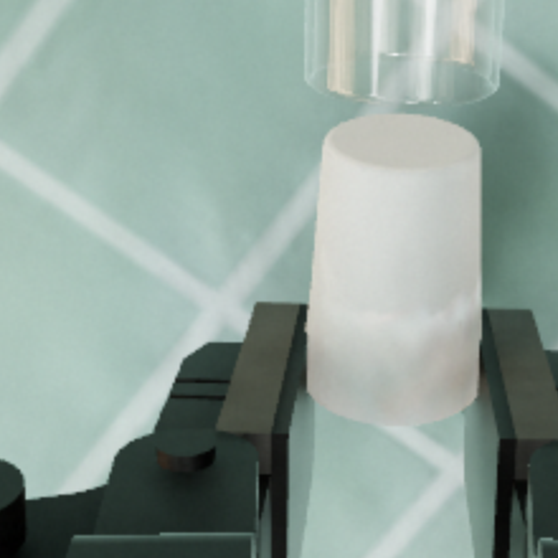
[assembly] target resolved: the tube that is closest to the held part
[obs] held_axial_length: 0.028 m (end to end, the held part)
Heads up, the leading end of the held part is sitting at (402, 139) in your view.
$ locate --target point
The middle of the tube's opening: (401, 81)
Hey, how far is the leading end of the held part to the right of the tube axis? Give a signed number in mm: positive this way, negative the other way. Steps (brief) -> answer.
Leading end at (402, 139), tube at (401, 81)
Gap along the axis ≈ 5.2 mm
Pushed straight in, it lands at (404, 89)
Its miss has a component of 3.5 px to the right
Scale that way ≈ 9.92 px/mm
Offset = 3.5 / 9.92 = 0.4 mm
=> 0.4
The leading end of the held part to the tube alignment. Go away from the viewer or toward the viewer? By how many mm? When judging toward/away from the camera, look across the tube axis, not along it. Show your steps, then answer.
Leading end at (402, 139), tube at (401, 81)
Gap along the axis ≈ 5.2 mm
Pushed straight in, it lands at (404, 89)
Its miss has a component of 7.9 px toward the viewer
Scale that way ≈ 2.55 px/mm
Offset = 7.9 / 2.55 = 3.1 mm
=> 3.1 mm away
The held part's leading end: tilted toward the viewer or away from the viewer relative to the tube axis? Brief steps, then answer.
Leading end at (402, 139)
20 mm back along its center line: (394, 312)
If it were straight, that would be at (394, 320)
The difference has a component of 7.0 px away from the viewer
At about 3.94 px/mm, that's 7.0 / 3.94 = 1.8 mm
Its tail end leans asin(1.8 / 20) = 5° that way, so its leading end points toward the viewer
=> toward
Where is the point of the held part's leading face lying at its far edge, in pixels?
(403, 111)
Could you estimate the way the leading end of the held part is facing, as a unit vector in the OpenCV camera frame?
[0.04, -0.92, -0.39]
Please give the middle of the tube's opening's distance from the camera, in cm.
14.0 cm
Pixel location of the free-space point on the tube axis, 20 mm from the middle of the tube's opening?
(393, 263)
